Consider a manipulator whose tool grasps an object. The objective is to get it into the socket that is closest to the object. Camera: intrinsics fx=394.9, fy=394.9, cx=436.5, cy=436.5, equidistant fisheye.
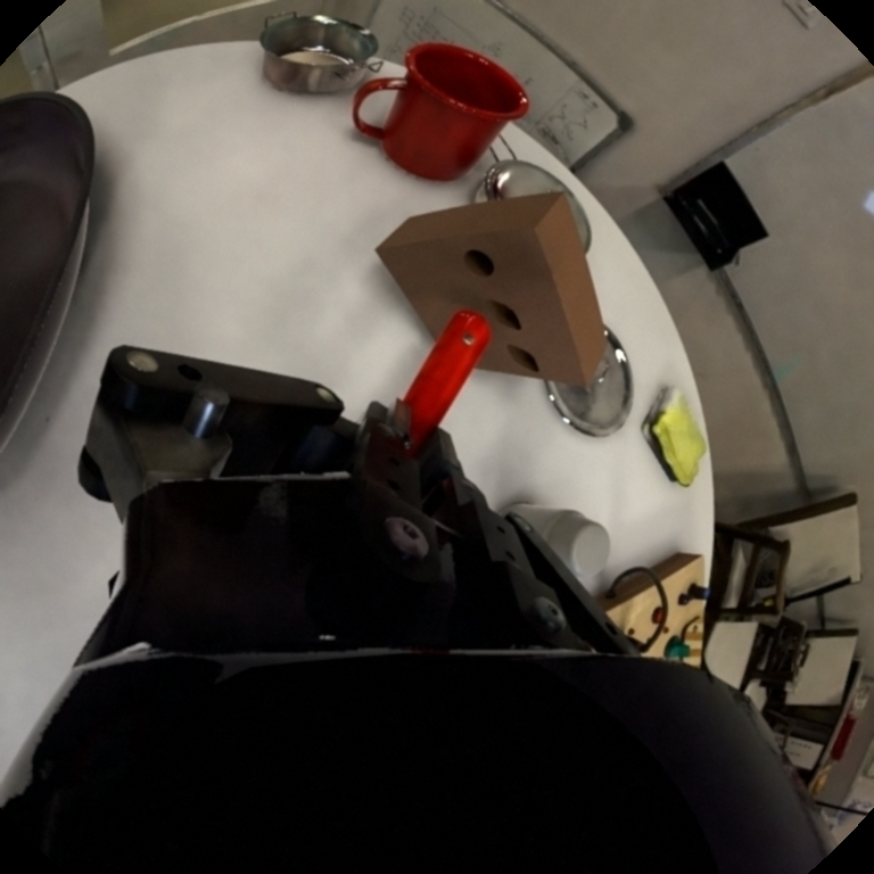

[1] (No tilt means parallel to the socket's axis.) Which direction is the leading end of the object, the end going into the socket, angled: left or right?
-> left

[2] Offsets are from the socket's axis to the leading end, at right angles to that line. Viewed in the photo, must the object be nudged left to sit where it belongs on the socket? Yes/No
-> No

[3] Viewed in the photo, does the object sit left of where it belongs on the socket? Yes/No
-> Yes

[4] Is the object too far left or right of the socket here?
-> left

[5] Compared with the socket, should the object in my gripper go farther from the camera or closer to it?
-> It should go farther from the camera.

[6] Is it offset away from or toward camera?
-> Toward
